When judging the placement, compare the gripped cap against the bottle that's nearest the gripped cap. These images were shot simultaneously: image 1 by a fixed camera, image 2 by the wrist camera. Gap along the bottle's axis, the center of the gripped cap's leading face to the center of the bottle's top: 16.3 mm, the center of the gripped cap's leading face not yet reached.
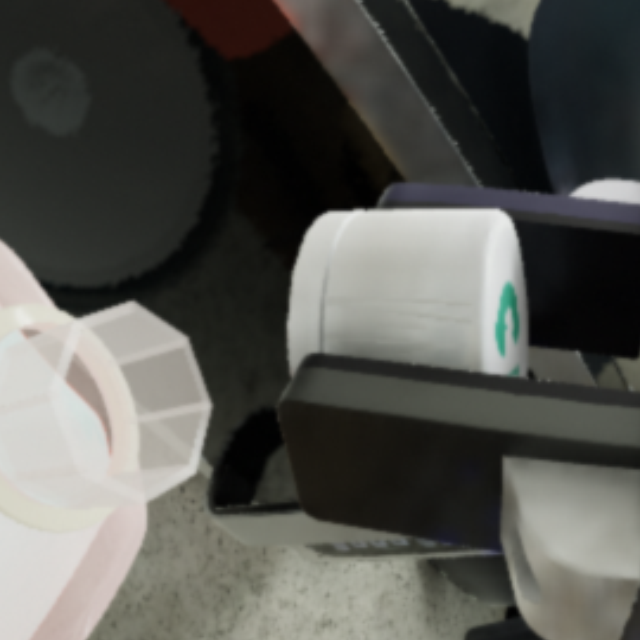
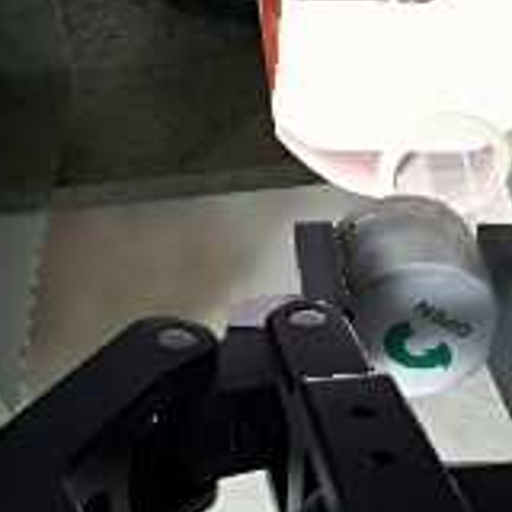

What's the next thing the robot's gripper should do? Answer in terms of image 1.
Tilt the gripped cap's back end 12.6° up in the image and 10.8° closer to the camera, pivoting on its leading end. Move the gripped cap 2 mm down in the image and 21 mm closer to the camera. Then guide it straight on.
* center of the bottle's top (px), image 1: (136, 400)
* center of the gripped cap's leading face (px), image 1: (335, 336)
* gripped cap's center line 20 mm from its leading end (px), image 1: (487, 337)
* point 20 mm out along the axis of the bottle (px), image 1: (254, 374)
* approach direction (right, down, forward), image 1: [-0.76, 0.18, 0.62]
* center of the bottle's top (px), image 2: (463, 234)
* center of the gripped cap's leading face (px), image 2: (397, 263)
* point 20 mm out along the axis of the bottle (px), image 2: (481, 307)
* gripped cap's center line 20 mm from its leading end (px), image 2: (413, 325)
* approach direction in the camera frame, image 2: [-0.03, -0.71, 0.71]
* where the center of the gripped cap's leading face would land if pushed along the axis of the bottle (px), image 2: (386, 203)
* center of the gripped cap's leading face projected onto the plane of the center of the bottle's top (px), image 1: (245, 359)
